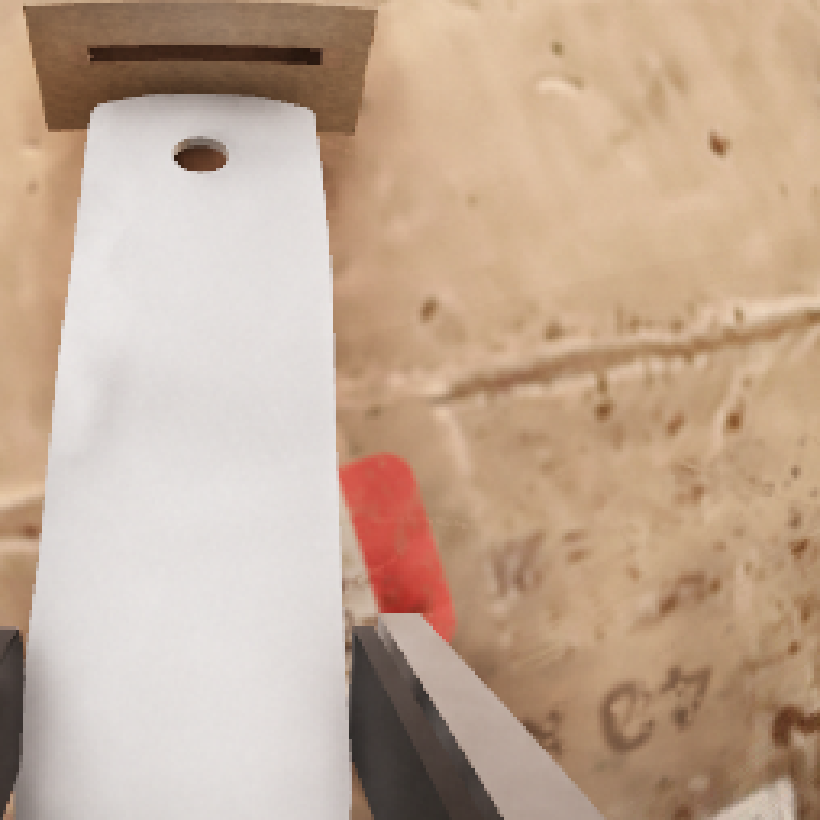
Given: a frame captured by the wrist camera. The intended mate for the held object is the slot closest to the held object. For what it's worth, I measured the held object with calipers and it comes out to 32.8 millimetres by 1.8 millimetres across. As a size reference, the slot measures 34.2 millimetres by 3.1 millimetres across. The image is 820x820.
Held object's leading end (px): [206, 98]
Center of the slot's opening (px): [205, 53]
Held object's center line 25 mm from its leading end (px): [202, 206]
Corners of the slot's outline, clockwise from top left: [88, 47], [323, 49], [321, 65], [90, 62]
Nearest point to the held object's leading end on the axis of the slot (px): [205, 64]
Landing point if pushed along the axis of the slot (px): [207, 86]
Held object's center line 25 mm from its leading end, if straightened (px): [203, 219]

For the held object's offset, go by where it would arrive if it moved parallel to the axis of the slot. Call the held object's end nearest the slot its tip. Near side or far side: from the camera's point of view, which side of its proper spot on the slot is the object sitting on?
Far side

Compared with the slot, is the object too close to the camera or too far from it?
Too far

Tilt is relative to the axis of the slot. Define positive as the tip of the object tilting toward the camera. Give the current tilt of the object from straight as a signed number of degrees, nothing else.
-5.8
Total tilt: 5.8°
